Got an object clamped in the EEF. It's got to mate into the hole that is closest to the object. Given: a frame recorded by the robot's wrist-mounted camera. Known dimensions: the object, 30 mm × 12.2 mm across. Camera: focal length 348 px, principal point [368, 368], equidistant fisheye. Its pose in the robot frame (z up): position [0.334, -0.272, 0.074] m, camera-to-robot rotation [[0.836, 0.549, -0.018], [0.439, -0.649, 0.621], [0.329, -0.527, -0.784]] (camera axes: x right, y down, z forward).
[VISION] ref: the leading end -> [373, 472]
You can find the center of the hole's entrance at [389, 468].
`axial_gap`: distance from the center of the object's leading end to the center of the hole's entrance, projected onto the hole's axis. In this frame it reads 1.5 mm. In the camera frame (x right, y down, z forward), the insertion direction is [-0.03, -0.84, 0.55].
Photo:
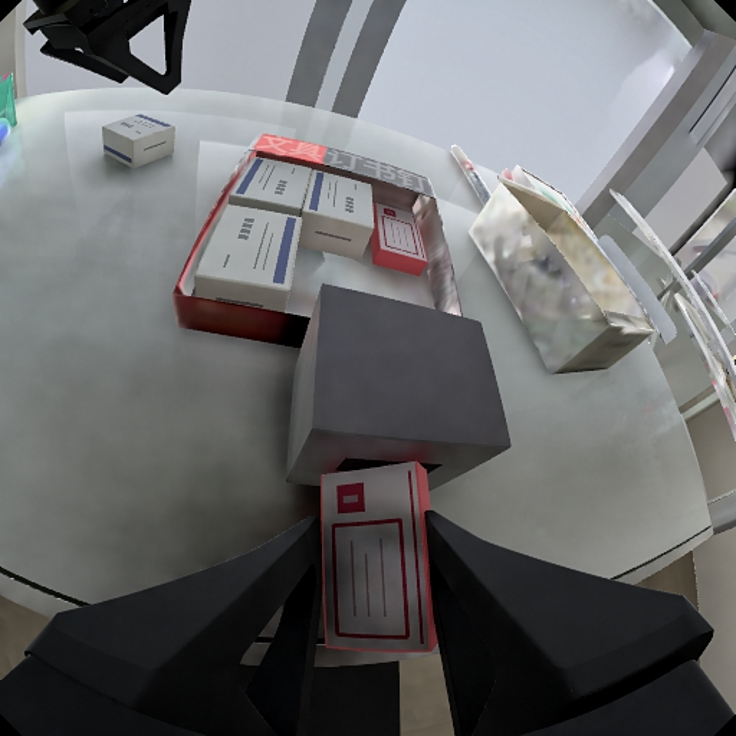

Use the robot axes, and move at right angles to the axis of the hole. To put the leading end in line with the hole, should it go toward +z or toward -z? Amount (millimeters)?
0.8 mm +z
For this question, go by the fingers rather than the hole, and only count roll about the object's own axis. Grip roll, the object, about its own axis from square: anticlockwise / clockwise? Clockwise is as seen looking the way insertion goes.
anticlockwise
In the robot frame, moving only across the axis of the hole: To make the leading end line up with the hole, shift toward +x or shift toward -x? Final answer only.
+x
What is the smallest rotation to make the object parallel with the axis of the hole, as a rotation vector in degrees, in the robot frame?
[-2, -1, -2]
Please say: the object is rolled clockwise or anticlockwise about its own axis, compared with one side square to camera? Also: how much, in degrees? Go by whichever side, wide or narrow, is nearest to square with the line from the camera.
20° anticlockwise
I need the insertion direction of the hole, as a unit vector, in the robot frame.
[-0.49, 0.87, 0.00]
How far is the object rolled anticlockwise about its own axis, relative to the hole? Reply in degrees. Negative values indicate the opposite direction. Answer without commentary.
41
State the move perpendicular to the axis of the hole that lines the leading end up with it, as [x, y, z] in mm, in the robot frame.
[4.2, 2.3, 0.8]
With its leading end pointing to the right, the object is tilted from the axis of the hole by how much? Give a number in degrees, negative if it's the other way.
-1
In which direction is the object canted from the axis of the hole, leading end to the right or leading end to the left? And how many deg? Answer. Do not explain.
1° left
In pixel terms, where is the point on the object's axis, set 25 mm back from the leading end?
[378, 554]
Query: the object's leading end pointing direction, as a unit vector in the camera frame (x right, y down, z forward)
[-0.05, -0.86, 0.51]
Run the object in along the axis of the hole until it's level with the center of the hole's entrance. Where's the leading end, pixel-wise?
[373, 467]
